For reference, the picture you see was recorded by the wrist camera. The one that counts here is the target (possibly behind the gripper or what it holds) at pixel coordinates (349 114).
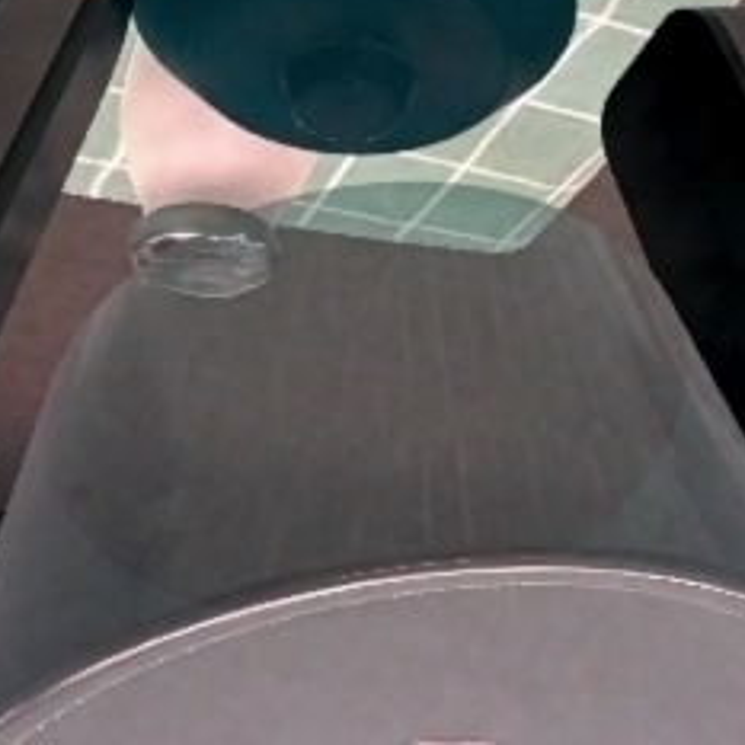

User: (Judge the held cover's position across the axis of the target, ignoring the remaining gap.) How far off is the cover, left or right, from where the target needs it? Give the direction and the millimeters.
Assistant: 3.4 mm right
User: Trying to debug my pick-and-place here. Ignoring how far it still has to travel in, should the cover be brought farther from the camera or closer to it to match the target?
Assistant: Closer
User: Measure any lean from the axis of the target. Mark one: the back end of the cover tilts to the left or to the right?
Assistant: right
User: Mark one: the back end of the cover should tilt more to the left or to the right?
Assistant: left
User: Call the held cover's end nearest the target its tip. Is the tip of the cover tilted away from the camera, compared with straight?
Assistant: Yes
